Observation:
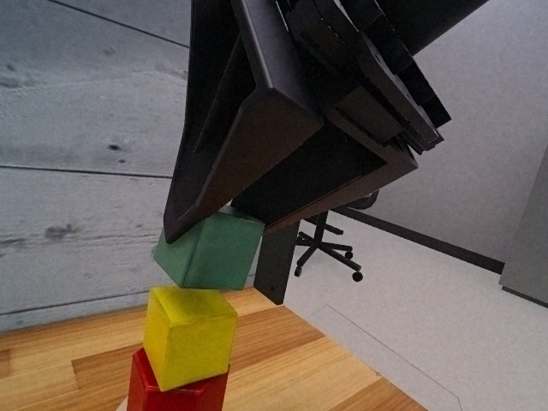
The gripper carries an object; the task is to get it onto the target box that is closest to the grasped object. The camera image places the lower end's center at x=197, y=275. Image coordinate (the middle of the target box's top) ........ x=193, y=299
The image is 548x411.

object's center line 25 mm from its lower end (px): x=216, y=218
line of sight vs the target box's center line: 60°
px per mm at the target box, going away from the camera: 1.2
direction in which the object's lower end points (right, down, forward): [-0.32, 0.94, 0.05]
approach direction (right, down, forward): [-0.19, 0.96, 0.20]
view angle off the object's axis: 72°
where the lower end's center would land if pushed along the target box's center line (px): x=193, y=300
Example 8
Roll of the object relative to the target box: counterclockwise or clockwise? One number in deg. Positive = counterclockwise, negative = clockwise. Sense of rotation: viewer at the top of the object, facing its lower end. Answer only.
5
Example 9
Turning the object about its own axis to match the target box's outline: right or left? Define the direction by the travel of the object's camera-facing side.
left
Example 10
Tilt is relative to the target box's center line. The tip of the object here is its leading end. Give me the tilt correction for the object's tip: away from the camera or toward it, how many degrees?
Away from the camera, 7°
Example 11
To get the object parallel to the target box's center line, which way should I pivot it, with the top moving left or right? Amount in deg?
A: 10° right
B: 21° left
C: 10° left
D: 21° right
C
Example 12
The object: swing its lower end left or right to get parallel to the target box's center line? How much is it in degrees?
right, 10°
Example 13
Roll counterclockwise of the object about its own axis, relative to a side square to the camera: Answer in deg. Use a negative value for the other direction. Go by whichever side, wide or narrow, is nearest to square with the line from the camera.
33
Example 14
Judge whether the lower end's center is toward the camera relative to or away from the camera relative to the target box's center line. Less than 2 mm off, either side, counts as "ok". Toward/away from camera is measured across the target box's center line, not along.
ok
